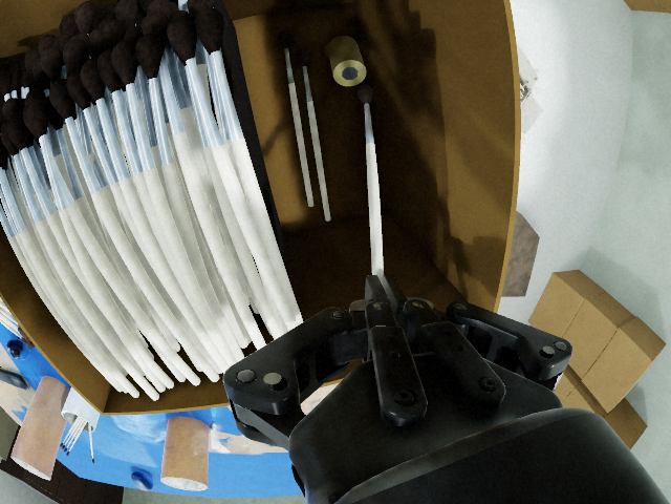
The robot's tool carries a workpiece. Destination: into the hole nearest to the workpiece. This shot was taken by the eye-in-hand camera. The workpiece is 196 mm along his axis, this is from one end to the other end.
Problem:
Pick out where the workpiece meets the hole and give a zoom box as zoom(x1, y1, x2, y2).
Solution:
zoom(310, 40, 420, 150)
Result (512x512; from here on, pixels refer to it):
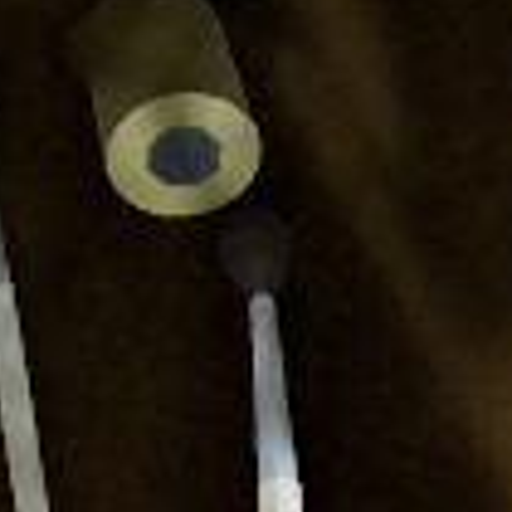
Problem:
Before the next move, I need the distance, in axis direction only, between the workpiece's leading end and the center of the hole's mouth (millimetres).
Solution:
23.8 mm
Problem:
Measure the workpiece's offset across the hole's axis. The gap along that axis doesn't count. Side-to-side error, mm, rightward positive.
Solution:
8.9 mm
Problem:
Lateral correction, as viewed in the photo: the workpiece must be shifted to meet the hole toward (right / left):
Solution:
Left
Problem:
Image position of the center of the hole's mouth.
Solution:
(183, 156)
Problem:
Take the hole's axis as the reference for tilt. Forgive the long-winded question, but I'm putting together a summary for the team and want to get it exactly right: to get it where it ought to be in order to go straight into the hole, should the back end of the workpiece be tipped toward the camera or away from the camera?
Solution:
Toward
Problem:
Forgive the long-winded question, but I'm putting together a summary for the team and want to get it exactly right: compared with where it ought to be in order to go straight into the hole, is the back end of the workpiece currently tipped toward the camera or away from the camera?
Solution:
Away
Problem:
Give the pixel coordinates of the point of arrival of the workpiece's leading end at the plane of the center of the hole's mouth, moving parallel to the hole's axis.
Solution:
(231, 147)
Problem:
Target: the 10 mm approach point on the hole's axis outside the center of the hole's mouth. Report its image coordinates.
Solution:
(191, 185)
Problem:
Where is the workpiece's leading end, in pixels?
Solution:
(254, 218)
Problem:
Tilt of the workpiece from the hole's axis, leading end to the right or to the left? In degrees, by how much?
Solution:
Right, 7 degrees
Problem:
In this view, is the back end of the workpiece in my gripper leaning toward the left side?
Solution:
Yes
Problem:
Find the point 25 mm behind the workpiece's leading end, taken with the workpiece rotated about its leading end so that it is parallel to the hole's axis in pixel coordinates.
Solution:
(280, 306)
